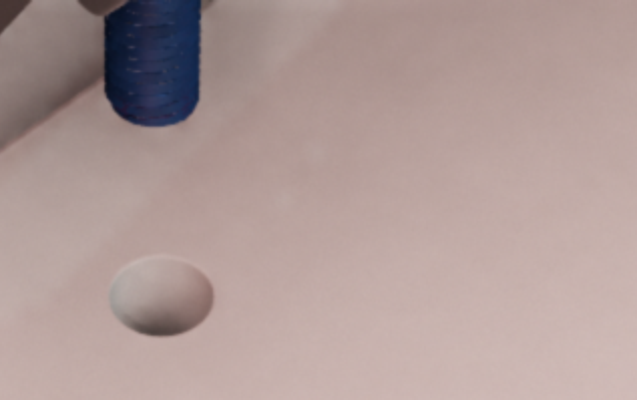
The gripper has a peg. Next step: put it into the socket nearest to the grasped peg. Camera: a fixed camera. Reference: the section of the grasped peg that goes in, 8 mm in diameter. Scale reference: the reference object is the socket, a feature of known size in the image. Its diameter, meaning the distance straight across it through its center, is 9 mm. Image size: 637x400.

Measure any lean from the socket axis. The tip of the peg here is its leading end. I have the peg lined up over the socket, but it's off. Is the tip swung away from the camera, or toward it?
Toward the camera.
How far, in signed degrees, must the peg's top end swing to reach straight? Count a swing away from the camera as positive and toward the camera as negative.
-6°
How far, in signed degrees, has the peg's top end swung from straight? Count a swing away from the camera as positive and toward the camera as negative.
+6°
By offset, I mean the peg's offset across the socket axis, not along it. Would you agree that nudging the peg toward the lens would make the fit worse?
No
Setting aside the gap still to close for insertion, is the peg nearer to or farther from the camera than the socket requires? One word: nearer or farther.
farther
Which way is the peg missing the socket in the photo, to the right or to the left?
It's missing it to the left.
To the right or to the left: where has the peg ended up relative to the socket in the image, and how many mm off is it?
To the left, 0.7 mm
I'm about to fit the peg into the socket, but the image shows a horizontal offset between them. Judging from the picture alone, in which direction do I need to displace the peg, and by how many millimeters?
Right, 0.7 mm.
